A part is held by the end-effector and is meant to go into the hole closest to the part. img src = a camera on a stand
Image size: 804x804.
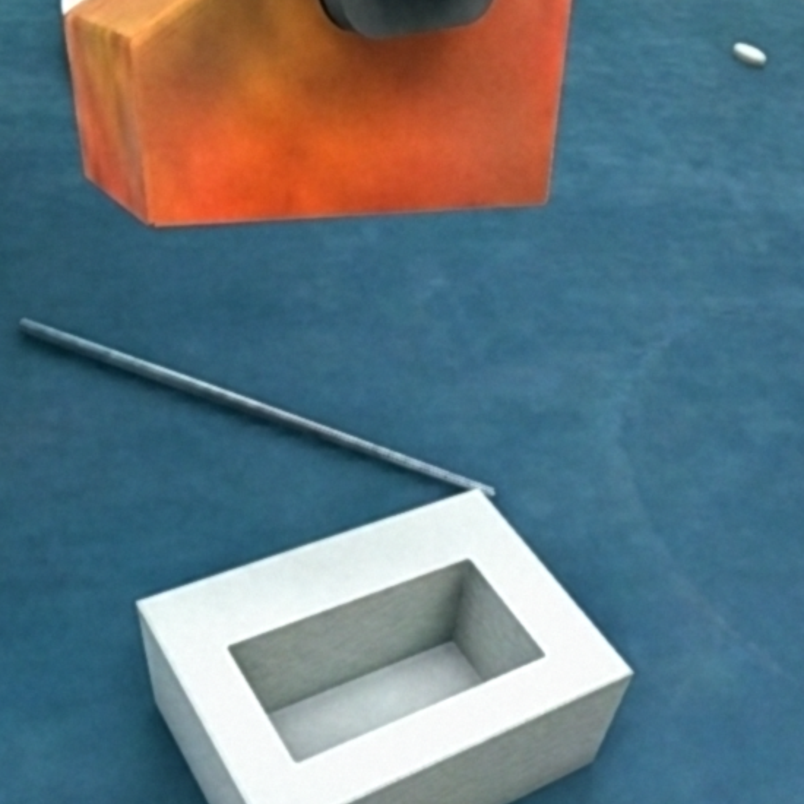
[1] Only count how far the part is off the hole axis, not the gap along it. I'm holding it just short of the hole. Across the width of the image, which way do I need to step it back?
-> To the right.
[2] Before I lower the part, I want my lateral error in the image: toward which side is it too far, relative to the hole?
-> The left.
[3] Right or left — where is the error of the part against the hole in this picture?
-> Left
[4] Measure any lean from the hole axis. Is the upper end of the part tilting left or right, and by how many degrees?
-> Left, 3 degrees
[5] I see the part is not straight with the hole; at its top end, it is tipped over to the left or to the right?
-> It is tipped to the left.
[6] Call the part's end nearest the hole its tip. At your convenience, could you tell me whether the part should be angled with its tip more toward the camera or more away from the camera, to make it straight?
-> Away
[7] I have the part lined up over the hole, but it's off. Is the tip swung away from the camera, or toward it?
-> Toward the camera.
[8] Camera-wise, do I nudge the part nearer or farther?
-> nearer
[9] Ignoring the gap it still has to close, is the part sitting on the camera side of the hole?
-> No
